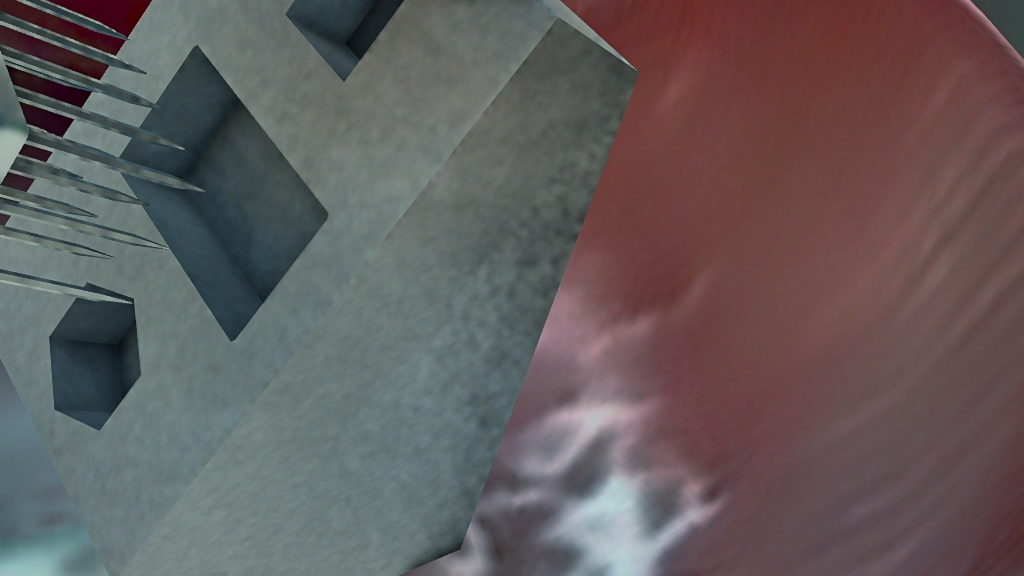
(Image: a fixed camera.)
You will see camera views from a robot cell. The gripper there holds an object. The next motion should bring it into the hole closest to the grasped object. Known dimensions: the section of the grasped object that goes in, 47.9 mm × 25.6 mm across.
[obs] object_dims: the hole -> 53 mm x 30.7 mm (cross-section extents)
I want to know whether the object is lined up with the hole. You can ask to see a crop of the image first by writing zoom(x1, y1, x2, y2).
zoom(0, 0, 500, 500)
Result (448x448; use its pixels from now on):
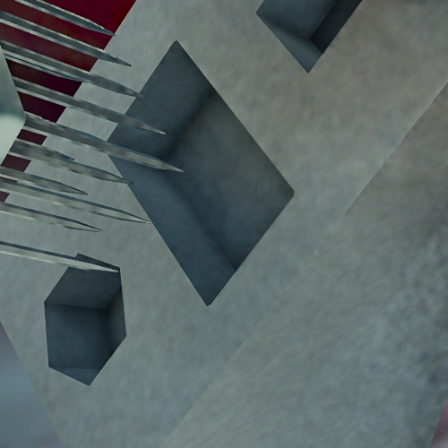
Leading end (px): (116, 147)
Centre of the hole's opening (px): (191, 167)
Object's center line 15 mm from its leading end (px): (41, 124)
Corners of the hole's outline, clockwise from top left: (175, 38), (295, 192), (207, 308), (102, 146)
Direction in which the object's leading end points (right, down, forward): [0.65, 0.20, 0.73]
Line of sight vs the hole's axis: 50 deg
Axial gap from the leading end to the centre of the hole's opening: 19.0 mm
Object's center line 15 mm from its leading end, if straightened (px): (47, 128)
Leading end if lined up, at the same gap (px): (116, 146)
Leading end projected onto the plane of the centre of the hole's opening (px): (191, 168)
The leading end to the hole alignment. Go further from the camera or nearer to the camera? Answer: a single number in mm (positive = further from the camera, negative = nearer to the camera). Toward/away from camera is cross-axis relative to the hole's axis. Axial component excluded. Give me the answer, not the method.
0.3
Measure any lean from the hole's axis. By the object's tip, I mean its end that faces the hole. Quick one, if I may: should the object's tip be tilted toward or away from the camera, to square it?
Away
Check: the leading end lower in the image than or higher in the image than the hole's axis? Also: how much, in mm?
Lower, 0.1 mm
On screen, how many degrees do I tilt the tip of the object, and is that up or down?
2°, up
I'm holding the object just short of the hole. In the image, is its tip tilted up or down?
Down
